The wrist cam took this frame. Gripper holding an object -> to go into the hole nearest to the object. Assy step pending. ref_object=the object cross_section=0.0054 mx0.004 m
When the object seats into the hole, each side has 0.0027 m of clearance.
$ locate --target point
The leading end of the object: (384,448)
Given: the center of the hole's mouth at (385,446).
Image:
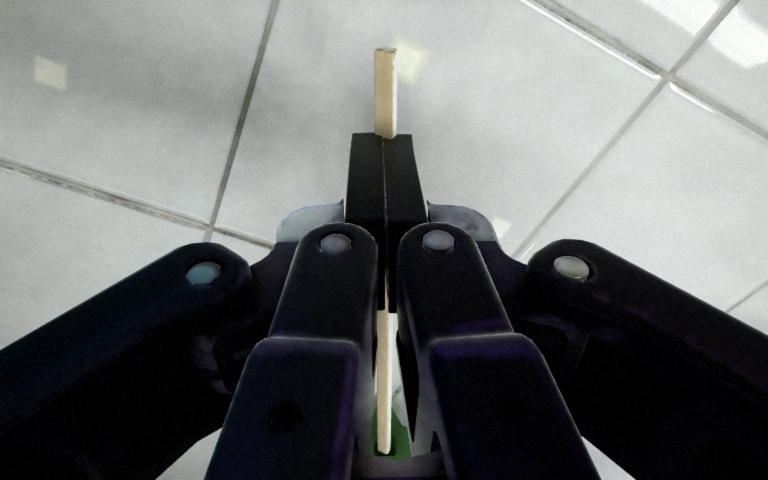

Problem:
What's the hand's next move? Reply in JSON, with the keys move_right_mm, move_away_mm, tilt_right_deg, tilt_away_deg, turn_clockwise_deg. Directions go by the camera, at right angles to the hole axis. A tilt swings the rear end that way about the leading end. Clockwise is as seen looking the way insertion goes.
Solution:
{"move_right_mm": 0.6, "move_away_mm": 3.0, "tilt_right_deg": 0, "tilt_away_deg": 2, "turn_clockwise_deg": -26}
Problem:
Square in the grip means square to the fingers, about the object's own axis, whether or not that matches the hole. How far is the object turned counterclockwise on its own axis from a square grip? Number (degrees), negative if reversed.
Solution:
-25
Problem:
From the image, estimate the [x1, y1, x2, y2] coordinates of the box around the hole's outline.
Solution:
[373, 436, 397, 456]
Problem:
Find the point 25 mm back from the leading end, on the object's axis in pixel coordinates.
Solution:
(384,422)
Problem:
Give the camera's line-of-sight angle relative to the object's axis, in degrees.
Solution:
24 deg
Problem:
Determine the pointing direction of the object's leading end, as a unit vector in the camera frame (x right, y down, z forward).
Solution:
[0.00, 0.75, 0.66]
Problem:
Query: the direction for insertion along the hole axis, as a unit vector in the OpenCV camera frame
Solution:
[0.00, 0.77, 0.63]
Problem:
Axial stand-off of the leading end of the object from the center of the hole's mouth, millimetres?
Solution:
3.9 mm
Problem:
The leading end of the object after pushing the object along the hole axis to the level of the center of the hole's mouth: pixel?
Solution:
(384,452)
